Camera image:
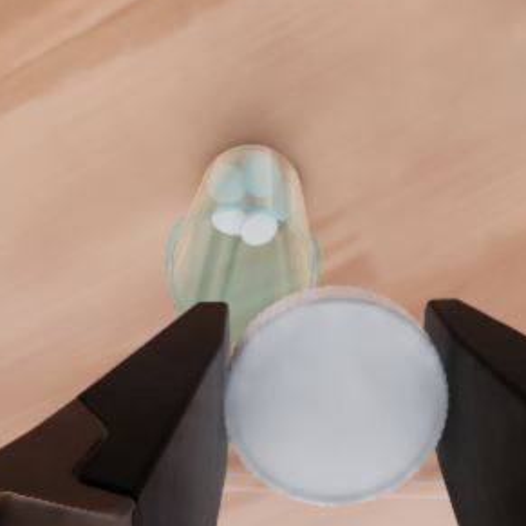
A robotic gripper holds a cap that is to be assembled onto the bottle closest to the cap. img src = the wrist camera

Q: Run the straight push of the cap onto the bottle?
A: No. Swing the cap's back end 6° farther from the camera, pivoting on its leading end. Move the cap 11.9 mm left and 5.8 mm closer to the camera. Then guide it straight on.
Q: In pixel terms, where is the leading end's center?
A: (333, 388)
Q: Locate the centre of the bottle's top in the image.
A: (241, 277)
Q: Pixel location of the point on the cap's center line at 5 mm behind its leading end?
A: (336, 402)
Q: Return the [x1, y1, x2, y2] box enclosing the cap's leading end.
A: [225, 284, 440, 484]
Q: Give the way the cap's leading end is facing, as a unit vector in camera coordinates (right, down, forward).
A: [0.01, -0.02, 1.00]
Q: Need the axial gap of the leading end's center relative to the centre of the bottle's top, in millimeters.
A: 28.2 mm
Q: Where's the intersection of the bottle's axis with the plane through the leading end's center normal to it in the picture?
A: (233, 348)
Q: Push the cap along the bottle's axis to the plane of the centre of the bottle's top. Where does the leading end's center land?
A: (320, 310)
